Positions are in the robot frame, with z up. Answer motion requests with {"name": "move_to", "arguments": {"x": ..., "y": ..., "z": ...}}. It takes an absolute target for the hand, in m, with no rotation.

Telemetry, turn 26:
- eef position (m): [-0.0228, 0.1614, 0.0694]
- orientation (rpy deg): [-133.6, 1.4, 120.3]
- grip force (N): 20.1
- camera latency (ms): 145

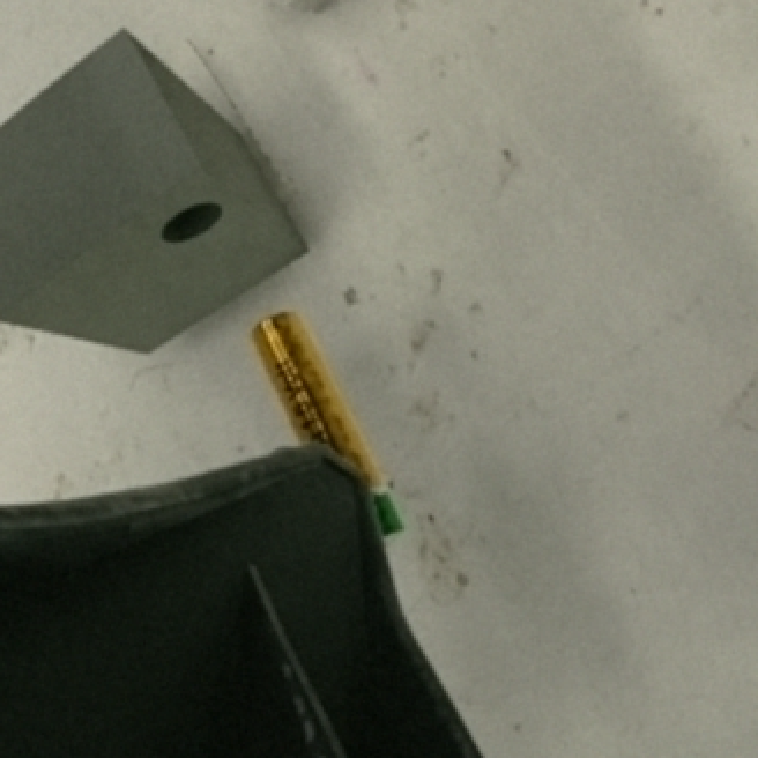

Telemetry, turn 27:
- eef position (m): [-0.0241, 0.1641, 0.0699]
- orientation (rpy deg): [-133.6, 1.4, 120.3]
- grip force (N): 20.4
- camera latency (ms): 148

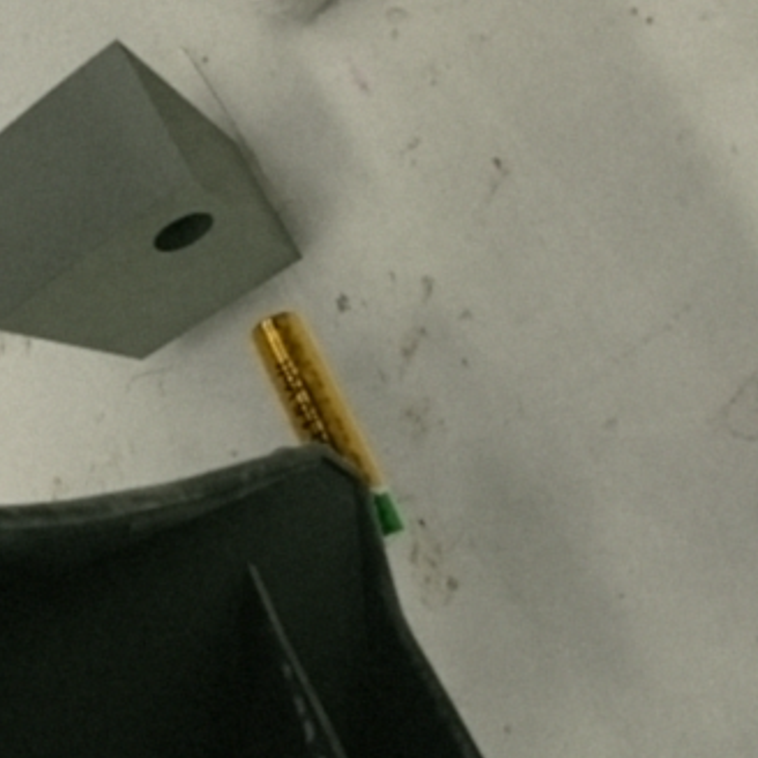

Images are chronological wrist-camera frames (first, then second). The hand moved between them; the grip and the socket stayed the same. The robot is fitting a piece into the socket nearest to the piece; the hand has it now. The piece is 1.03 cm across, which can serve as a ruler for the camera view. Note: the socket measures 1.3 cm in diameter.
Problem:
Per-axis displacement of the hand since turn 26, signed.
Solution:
[-0.0013, 0.0027, 0.0005]

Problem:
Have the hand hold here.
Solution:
{"name": "move_to", "arguments": {"x": -0.0241, "y": 0.1641, "z": 0.0699}}
